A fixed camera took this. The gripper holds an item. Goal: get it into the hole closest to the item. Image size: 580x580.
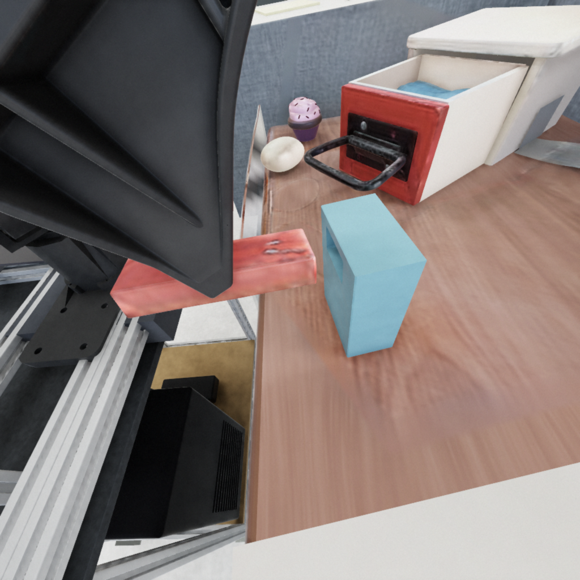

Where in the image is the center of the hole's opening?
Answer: (334, 254)
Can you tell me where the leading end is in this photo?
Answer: (310, 254)
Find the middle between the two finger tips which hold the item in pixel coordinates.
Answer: (223, 268)
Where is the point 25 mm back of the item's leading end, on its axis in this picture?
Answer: (259, 263)
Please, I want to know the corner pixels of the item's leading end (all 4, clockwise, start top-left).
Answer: (303, 227), (316, 256), (317, 284), (304, 253)
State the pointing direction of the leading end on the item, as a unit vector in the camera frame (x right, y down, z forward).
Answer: [0.98, -0.18, 0.07]
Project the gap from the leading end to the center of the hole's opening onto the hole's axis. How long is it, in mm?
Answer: 13.7 mm
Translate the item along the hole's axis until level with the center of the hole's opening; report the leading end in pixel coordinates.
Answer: (337, 248)
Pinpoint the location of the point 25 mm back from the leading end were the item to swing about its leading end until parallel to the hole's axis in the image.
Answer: (259, 266)
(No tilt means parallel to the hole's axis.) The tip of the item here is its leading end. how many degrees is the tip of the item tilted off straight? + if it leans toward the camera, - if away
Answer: -3°
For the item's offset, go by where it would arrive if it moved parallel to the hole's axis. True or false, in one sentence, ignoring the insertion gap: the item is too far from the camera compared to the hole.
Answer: False, it is not too far from the camera.
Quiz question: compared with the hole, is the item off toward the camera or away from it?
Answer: Toward it
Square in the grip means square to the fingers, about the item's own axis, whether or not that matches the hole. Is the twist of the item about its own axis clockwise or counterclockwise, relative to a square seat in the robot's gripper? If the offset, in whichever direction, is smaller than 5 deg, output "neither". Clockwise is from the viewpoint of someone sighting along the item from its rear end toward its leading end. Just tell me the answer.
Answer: neither
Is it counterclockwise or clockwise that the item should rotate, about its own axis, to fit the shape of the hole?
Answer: clockwise
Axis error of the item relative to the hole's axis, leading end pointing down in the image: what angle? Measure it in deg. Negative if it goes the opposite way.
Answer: 3
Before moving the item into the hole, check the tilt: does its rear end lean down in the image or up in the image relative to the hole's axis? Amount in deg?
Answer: 3 deg up
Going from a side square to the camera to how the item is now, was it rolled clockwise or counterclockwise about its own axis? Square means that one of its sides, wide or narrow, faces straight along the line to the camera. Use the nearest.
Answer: clockwise
